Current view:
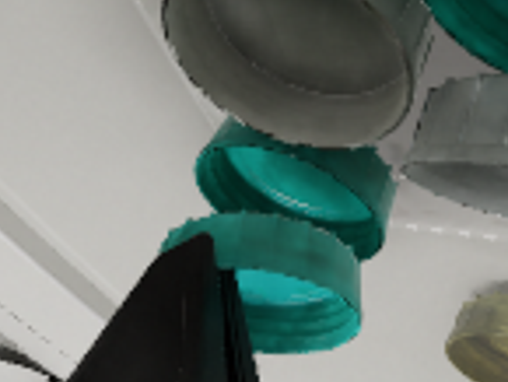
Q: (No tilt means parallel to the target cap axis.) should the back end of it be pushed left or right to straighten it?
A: left
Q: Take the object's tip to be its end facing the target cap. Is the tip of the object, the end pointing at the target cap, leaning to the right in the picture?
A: No
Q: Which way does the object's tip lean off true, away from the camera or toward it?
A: Away
